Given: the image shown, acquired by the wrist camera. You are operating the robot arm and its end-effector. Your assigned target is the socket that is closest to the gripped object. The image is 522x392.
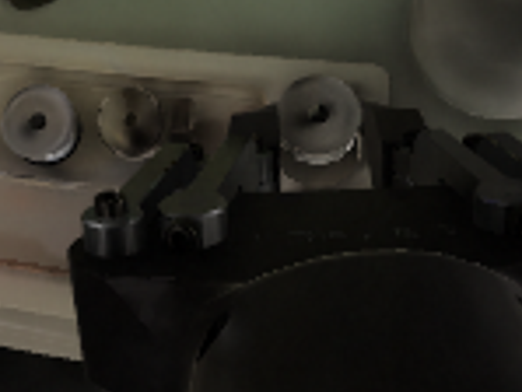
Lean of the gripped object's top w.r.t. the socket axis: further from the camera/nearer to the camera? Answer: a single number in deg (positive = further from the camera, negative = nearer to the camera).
1.4

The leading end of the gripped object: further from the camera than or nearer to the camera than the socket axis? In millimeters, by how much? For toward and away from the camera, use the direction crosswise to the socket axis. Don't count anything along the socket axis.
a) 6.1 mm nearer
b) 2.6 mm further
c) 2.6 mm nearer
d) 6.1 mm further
d

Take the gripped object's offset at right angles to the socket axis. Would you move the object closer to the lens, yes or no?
Yes

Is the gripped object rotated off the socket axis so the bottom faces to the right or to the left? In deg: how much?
1.4° right
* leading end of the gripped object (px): (317, 124)
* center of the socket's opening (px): (316, 144)
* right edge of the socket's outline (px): (360, 153)
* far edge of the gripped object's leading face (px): (324, 87)
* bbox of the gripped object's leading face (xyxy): [276, 86, 357, 163]
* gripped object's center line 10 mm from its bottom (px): (318, 114)
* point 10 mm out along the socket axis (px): (318, 136)

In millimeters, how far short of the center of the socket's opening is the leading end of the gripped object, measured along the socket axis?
Can't tell exactly from nearly end-on: about 0 to 20 mm. A side view would settle it.
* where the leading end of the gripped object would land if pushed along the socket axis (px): (317, 125)
